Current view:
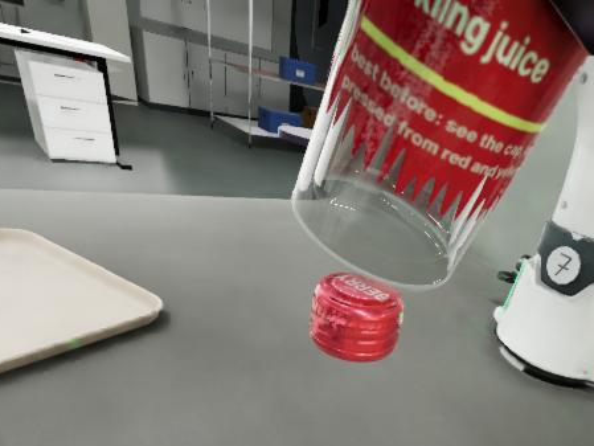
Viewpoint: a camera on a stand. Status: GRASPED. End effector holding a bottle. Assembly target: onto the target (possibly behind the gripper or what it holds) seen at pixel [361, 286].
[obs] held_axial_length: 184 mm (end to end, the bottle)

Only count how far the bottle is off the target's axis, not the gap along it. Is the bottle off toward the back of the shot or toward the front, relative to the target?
Toward the back
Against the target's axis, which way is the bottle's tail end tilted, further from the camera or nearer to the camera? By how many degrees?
nearer, 14°
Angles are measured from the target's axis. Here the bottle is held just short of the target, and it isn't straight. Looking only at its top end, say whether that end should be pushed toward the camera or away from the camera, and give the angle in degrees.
Away from the camera, 14°
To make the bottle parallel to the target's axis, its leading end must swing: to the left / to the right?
right
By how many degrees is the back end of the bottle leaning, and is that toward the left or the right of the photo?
13°, toward the right.
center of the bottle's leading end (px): [373, 240]
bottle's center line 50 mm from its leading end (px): [450, 70]
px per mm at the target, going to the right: 3.3
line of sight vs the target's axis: 67°
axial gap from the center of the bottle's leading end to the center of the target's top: 10.1 mm
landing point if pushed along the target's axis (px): [368, 270]
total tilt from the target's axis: 19°
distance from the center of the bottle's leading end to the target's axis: 14.4 mm
